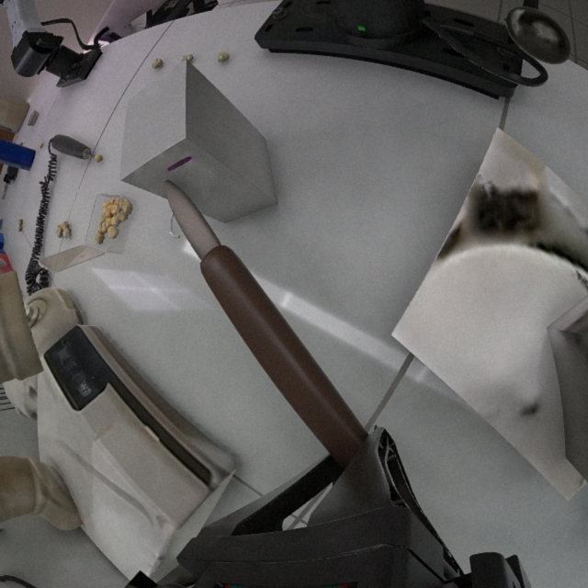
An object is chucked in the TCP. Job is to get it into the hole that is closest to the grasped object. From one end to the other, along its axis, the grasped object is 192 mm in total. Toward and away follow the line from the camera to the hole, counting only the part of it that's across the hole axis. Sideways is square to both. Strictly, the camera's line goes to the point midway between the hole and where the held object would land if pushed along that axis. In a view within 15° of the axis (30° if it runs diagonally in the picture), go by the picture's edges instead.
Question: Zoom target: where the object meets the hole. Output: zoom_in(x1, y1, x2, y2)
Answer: zoom_in(90, 110, 250, 270)
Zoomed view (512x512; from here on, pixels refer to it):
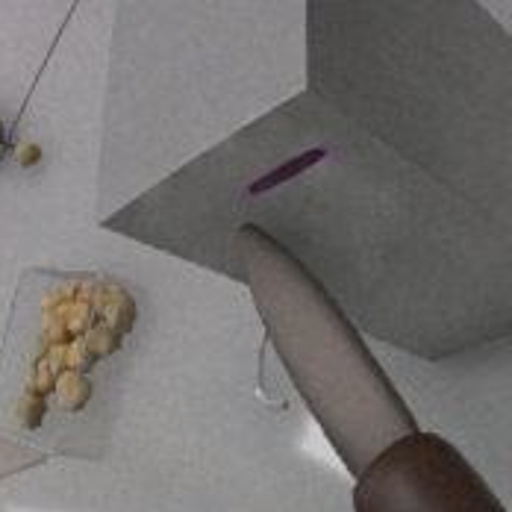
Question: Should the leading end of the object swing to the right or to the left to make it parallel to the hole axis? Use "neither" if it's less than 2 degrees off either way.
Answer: Right
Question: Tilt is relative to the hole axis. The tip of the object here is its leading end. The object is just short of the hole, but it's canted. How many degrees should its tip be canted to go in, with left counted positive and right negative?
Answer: -24°
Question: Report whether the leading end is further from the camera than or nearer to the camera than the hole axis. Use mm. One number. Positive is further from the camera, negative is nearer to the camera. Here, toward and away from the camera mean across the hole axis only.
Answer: 10
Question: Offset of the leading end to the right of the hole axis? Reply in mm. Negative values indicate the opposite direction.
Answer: -6
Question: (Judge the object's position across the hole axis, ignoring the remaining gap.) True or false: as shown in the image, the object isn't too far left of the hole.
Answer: False
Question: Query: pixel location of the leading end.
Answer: (242, 227)
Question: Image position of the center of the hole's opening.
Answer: (286, 171)
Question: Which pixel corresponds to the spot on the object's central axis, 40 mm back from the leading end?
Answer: (380, 445)
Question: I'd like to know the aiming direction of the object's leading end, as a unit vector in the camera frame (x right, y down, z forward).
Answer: [-0.58, -0.81, 0.04]
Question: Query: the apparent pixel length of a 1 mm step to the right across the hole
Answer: 7.3
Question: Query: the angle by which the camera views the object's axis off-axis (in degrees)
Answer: 55 degrees
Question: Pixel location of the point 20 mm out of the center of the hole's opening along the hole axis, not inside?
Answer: (292, 299)
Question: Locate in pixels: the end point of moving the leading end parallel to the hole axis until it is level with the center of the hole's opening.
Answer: (242, 212)
